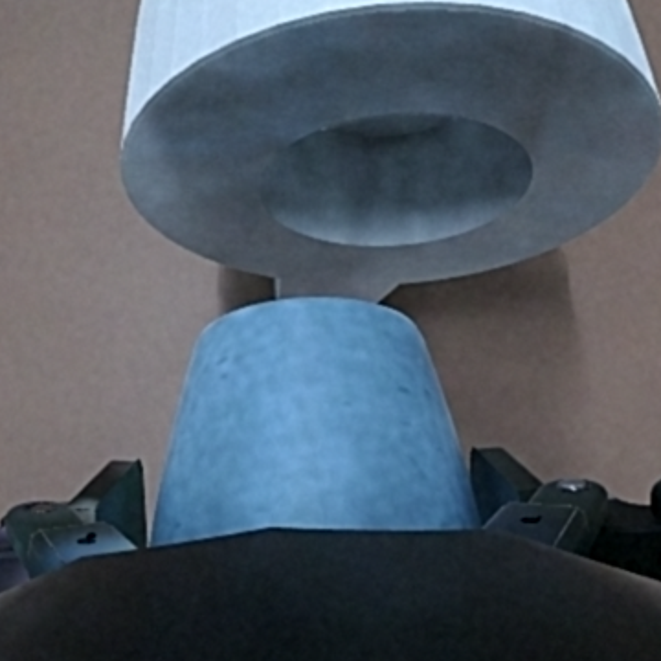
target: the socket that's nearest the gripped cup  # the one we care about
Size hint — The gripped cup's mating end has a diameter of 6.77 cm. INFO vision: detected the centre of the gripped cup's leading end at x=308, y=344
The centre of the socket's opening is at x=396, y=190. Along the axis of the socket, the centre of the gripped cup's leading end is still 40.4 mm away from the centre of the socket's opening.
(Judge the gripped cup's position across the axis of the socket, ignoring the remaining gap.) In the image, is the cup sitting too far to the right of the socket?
No
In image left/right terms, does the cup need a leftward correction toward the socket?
No
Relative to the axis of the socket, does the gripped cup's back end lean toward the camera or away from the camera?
Toward
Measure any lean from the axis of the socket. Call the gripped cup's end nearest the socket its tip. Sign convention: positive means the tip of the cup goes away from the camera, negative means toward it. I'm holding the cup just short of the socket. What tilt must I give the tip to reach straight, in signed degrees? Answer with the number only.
-7.0
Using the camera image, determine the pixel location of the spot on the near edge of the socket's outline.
x=400, y=113
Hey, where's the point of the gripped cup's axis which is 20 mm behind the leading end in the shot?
x=311, y=426
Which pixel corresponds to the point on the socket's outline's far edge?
x=393, y=245
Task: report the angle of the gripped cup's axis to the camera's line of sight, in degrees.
66.8
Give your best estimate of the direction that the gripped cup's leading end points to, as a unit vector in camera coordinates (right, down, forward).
[-0.03, -0.85, 0.52]
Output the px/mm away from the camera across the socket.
1.8
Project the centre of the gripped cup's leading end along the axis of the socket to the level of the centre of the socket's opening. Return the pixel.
x=305, y=192
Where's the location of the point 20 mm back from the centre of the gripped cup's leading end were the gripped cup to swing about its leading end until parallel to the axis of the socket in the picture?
x=310, y=428
